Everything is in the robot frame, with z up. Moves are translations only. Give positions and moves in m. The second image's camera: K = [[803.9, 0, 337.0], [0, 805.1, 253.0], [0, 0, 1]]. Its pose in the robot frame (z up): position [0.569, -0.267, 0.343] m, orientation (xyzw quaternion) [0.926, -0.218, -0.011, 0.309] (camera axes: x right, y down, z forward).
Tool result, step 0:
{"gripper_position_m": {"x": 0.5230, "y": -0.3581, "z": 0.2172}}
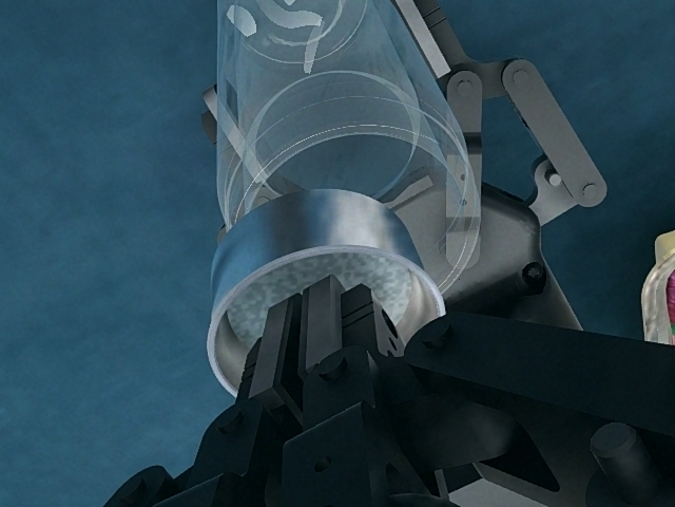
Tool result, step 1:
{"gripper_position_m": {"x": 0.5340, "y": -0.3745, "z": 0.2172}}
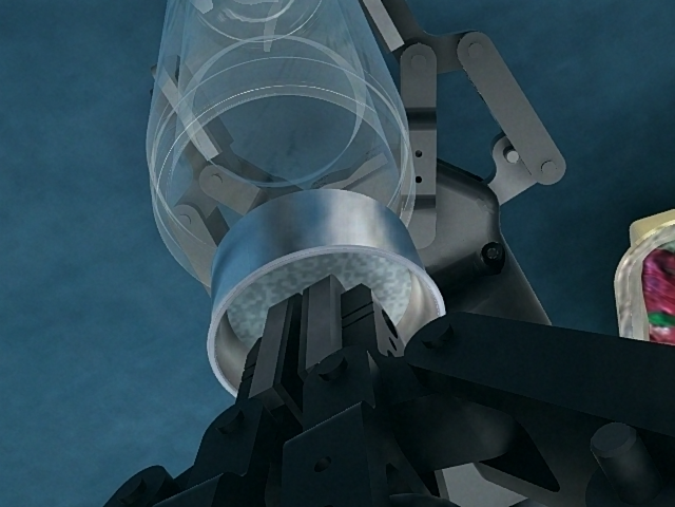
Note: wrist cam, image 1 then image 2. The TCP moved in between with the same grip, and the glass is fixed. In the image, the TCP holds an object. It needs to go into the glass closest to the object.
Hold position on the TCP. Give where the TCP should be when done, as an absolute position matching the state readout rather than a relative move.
{"x": 0.5340, "y": -0.3745, "z": 0.2172}
